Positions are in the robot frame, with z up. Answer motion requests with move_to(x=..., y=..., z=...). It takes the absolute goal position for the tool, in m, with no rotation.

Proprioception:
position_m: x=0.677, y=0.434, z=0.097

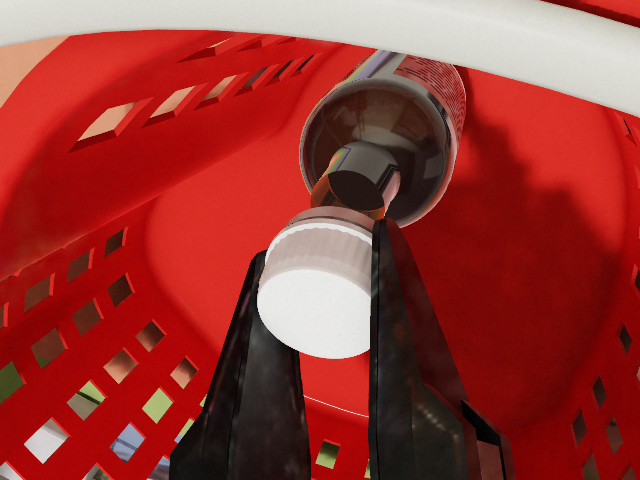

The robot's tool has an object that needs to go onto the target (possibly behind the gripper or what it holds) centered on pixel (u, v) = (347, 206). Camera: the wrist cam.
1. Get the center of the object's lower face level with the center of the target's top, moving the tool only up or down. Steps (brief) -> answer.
Now at x=0.677, y=0.434, z=0.097
Move by x=0.000, y=0.000, z=-0.012
x: 0.677 + 0.000 = 0.677
y: 0.434 + 0.000 = 0.434
z: 0.097 - 0.012 = 0.085
=> move_to(x=0.677, y=0.434, z=0.085)
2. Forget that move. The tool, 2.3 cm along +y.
move_to(x=0.677, y=0.457, z=0.097)
